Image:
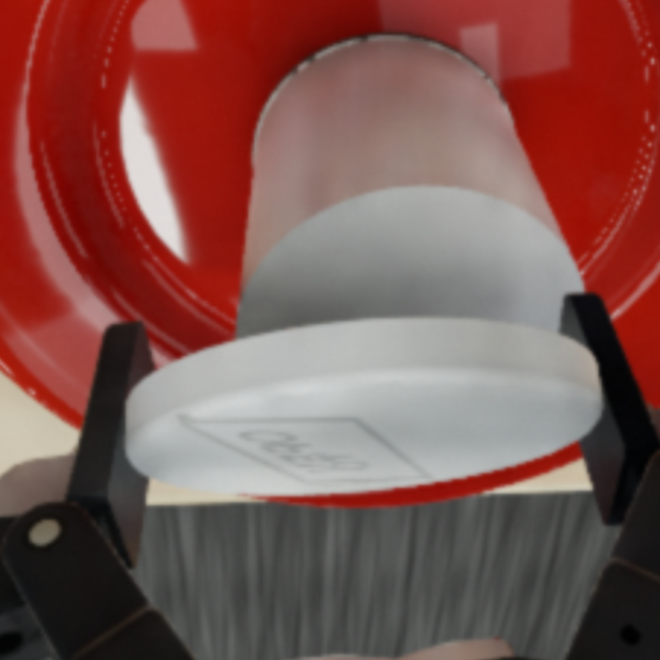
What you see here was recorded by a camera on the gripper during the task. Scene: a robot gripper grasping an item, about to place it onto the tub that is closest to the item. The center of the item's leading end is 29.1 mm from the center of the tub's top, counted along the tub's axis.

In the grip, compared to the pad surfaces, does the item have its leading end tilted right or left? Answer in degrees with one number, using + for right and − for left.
0

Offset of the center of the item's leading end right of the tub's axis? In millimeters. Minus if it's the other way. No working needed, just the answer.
-10.4

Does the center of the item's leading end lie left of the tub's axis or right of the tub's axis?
Left

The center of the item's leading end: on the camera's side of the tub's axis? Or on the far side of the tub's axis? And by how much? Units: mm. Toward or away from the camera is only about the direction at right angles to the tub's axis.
Camera's side, 12.0 mm

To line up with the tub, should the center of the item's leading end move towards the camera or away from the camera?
Away

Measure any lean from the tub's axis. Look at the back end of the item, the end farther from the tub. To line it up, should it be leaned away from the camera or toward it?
Toward it

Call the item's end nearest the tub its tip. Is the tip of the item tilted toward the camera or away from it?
toward
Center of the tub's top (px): (414, 339)
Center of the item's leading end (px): (366, 398)
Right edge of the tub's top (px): (589, 315)
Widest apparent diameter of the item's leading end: 470 px
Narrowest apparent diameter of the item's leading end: 131 px
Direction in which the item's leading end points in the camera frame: [-0.10, -0.90, 0.42]
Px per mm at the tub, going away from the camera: 3.7
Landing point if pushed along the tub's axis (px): (358, 300)
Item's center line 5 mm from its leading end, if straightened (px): (368, 419)
